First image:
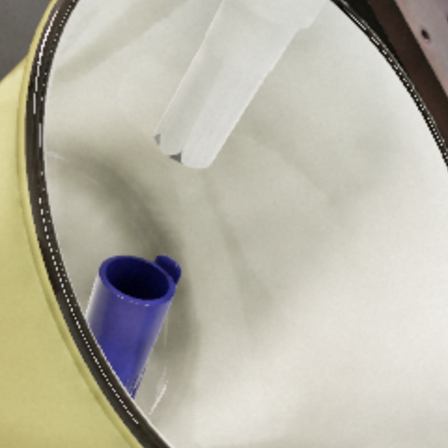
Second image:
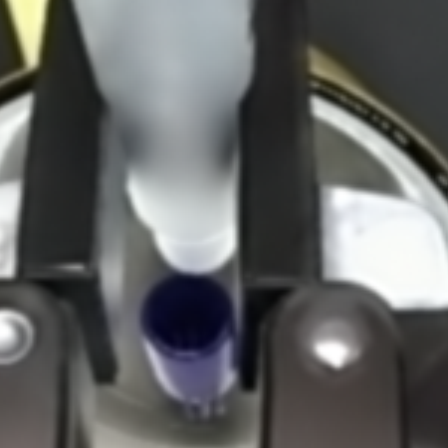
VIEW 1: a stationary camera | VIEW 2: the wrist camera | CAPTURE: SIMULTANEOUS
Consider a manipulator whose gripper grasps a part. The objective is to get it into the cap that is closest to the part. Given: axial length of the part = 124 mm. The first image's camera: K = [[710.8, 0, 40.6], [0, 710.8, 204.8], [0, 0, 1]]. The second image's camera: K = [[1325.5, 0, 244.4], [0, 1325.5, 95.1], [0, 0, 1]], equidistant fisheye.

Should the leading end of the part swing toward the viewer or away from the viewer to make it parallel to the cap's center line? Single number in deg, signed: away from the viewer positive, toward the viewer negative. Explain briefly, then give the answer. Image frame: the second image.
If it were straight, the part would be seen about 24° from end-on
It's seen about 13° from end-on
Its back end leans 24 - 13 = 11° toward the viewer, so its leading end points away from the viewer
=> -11
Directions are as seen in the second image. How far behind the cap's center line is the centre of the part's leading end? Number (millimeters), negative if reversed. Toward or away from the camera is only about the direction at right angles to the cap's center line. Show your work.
The second image: leading end at (196, 234), cap at (187, 315)
The first image: leading end at (183, 147), cap at (137, 278)
Let g be the gap along the axis, d the offset away from the second image's camera, and s the offset to the right in the second image
s ≈ 3.6 mm
In the second image it looks 11.6 mm out along the axis: 0.35 g + 0.94 d - 0.02 s = 11.6
In the first image it looks 25.6 mm out along the axis: 0.82 g + 0.28 d + 0.5 s = 25.6
Solving: g = 28.4 mm, d = 1.8 mm
=> 1.8
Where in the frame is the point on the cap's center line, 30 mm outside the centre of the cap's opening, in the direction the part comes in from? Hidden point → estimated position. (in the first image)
(181, 147)
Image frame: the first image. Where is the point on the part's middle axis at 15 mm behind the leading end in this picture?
(222, 80)
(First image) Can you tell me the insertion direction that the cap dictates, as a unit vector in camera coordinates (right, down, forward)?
[-0.19, 0.83, 0.52]
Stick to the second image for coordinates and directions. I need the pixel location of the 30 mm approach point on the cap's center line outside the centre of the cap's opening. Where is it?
(173, 244)
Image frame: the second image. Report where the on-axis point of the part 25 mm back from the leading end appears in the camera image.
(190, 192)
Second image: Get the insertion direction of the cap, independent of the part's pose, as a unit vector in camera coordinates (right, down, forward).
[0.03, 0.50, 0.87]
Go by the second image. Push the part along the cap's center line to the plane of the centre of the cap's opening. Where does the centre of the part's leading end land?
(206, 302)
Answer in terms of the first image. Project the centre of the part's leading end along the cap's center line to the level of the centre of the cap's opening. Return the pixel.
(141, 268)
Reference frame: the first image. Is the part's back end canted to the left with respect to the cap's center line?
no
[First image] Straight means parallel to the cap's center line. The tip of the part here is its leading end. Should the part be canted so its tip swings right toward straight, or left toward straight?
Right
